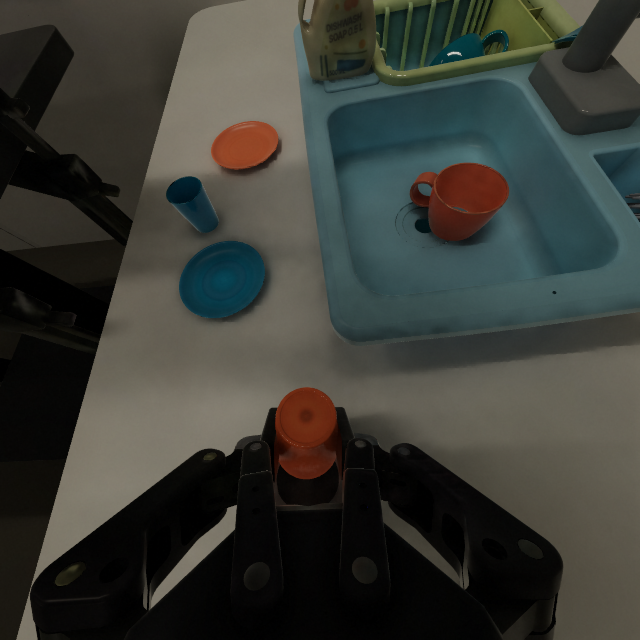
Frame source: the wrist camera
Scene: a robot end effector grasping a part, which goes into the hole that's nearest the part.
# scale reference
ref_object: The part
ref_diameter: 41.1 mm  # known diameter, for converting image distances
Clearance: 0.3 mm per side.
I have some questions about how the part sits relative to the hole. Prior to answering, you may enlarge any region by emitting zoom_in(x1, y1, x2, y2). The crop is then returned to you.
zoom_in(200, 350, 430, 580)
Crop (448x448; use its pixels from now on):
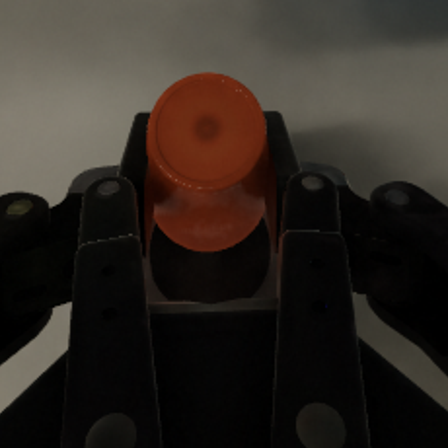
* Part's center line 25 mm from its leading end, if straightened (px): (207, 156)
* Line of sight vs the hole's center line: 11°
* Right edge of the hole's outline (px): (275, 234)
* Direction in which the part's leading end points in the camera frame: [-0.03, 0.63, 0.78]
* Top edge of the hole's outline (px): (211, 166)
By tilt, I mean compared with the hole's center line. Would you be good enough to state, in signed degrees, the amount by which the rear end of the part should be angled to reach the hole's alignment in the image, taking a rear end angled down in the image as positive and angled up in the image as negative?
-2°
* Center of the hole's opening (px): (209, 234)
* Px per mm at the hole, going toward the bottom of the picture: 3.5
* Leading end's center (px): (208, 181)
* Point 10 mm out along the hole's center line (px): (209, 227)
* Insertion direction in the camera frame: [-0.03, 0.65, 0.76]
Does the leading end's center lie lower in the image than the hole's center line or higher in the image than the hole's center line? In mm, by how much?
15 mm higher
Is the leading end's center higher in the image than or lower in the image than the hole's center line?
Higher
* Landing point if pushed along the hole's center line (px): (208, 183)
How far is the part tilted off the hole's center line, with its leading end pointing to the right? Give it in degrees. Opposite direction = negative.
0
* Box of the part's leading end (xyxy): [147, 119, 269, 252]
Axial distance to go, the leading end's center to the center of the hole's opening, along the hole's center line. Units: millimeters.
Can't tell exactly when looking along the axis: probably 0 to 19 mm. A side view would settle it.
